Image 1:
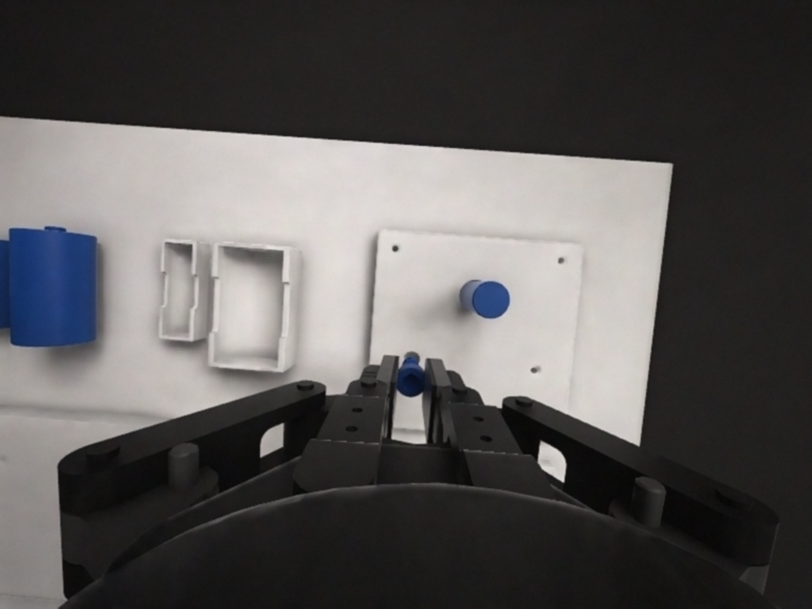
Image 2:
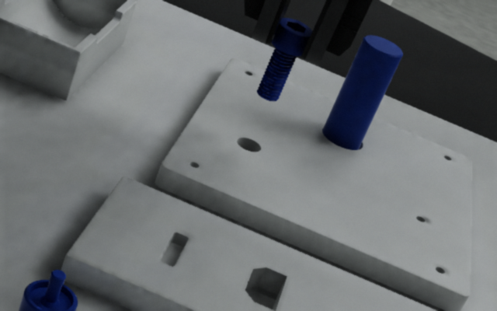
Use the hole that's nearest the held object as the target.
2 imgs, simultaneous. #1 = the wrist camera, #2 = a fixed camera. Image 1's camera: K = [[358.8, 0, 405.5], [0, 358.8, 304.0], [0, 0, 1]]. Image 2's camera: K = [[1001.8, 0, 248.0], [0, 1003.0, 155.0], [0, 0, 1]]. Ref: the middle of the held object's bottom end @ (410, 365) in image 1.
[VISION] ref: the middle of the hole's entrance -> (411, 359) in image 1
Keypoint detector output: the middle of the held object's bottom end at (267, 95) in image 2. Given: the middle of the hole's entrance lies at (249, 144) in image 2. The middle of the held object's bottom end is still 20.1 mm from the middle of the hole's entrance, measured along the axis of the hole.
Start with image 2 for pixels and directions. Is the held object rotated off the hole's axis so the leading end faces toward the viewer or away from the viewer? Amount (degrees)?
2° away
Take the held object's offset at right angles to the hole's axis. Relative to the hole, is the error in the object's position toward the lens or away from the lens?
Away from the lens
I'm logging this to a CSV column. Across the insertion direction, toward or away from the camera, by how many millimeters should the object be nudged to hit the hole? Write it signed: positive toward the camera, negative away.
1.5
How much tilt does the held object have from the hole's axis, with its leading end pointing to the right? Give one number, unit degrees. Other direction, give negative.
-1
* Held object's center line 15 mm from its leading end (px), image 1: (410, 373)
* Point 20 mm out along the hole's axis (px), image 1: (411, 368)
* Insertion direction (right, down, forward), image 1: [0.02, -0.06, 1.00]
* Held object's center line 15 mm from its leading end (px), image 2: (282, 59)
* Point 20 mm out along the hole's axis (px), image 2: (268, 97)
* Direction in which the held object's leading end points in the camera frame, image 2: [-0.34, 0.80, 0.49]
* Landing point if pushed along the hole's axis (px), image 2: (248, 142)
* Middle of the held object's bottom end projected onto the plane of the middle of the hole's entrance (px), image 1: (410, 356)
